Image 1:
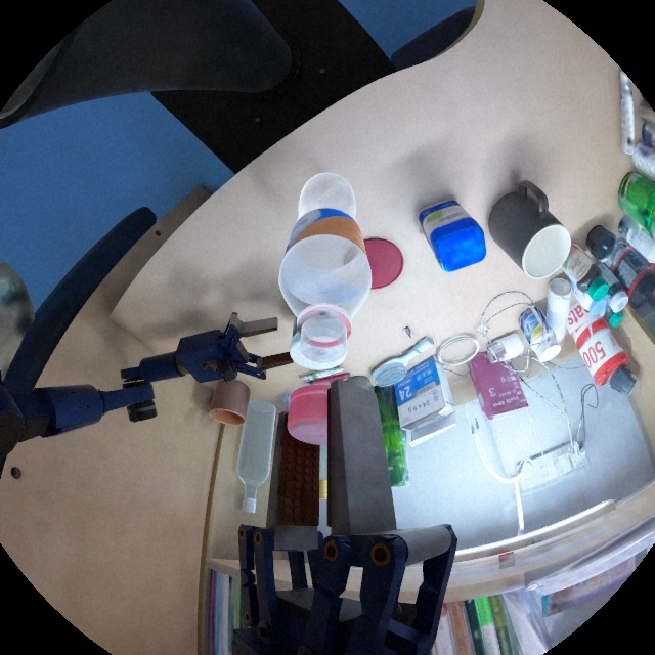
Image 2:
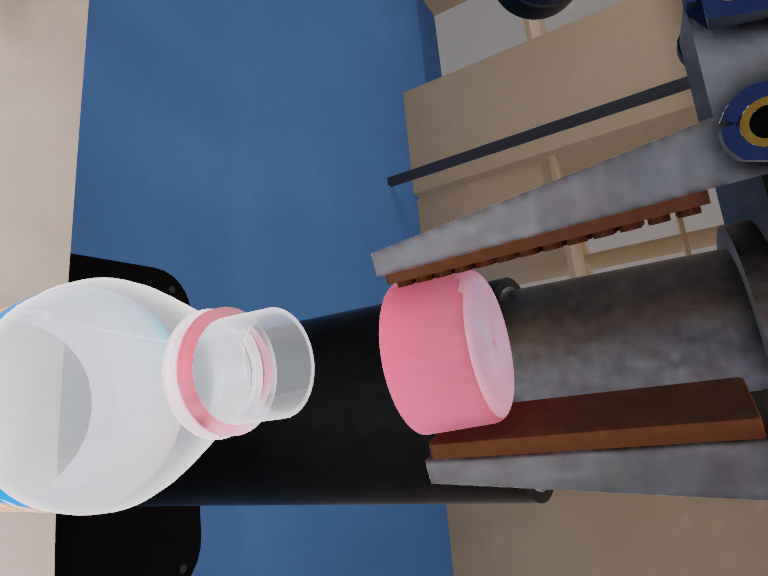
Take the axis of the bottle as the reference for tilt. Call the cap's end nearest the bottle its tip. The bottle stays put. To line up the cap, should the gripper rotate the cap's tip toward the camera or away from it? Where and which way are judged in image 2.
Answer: Rotate the tip 2.2° away from the camera.
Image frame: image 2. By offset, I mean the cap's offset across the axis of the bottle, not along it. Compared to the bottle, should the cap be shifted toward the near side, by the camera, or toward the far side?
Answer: Toward the near side, 2.7 mm.
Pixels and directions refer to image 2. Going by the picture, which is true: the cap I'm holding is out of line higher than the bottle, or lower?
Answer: lower
